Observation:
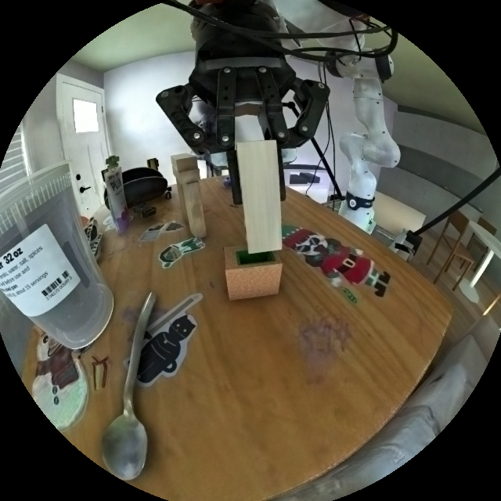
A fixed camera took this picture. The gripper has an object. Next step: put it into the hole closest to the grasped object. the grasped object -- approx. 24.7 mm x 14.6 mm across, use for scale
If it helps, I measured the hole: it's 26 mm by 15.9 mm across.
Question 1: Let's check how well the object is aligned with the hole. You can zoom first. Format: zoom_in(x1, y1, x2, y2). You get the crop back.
zoom_in(200, 130, 390, 320)
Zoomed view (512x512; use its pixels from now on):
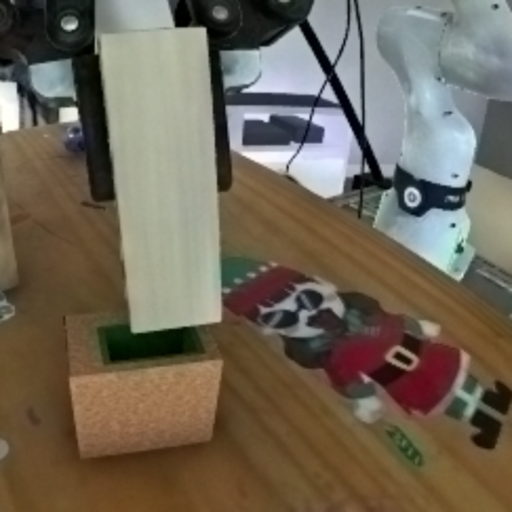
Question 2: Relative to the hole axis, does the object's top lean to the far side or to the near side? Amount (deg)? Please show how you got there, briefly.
If it were straight, the object would be seen about 54° from end-on
It's seen about 64° from end-on
Its top leans 64 - 54 = 10° to the far side, so its lower end points to the near side
=> far side, 10°
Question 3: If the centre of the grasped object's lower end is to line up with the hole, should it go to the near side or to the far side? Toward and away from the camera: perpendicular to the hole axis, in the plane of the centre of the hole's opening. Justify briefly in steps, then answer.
Lower end at [173, 317], hole at [149, 339]
Gap along the axis ≈ 12.1 mm
Pushed straight in, it lands at [171, 350]
Its miss has a component of 9.8 px to the near side
Scale that way ≈ 2.13 px/mm
Offset = 9.8 / 2.13 = 4.6 mm
=> far side
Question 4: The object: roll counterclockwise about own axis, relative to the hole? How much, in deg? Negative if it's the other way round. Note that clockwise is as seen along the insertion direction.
-3
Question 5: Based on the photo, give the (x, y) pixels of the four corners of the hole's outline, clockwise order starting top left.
[103, 328], [185, 319], [198, 351], [110, 362]
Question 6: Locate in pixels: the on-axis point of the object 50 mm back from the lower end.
[158, 134]
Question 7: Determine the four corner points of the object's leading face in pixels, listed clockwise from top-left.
[126, 311], [209, 301], [222, 322], [131, 335]
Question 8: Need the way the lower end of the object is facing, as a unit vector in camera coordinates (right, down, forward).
[0.10, 0.89, 0.45]
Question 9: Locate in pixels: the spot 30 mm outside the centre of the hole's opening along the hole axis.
[150, 251]
